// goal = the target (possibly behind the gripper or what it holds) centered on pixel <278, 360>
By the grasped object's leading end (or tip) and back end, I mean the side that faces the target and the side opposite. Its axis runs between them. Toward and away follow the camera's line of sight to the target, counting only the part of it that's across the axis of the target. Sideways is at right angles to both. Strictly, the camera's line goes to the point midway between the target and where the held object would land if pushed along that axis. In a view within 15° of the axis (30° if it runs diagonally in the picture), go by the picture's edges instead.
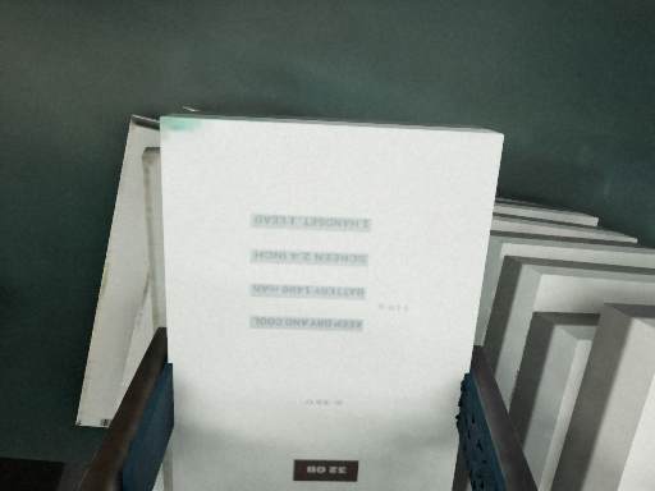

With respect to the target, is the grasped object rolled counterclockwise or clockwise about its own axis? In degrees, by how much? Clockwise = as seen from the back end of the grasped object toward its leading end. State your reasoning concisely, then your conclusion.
Across its leading end, its midline runs from (186, 346) to (446, 353)
Matched to the target, that would run from (186, 349) to (446, 351)
So it's rolled about 1° clockwise
So: clockwise, 1°

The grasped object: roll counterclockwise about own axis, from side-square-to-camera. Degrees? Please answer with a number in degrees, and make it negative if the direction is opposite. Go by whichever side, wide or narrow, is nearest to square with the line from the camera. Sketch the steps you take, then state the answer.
Across its leading end, its midline runs from (186, 346) to (446, 353)
Square to the camera, that would run from (187, 358) to (446, 342)
So it's rolled about 5° clockwise
So: -5

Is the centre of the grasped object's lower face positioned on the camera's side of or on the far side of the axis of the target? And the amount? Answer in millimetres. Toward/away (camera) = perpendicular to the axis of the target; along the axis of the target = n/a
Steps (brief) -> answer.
Leading end at (317, 350), target at (278, 360)
Gap along the axis ≈ 20.4 mm
Pushed straight on, it lands at (304, 325)
Its miss has a component of 20.3 px towards the camera
Scale that way ≈ 2.4 px/mm
Offset = 20.3 / 2.4 = 8.5 mm
So: camera's side, 8.5 mm
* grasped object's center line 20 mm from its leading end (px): (319, 382)
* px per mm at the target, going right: 2.7
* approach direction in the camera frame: [-0.25, -0.27, 0.93]
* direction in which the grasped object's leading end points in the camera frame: [-0.04, -0.30, 0.95]
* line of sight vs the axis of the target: 29°
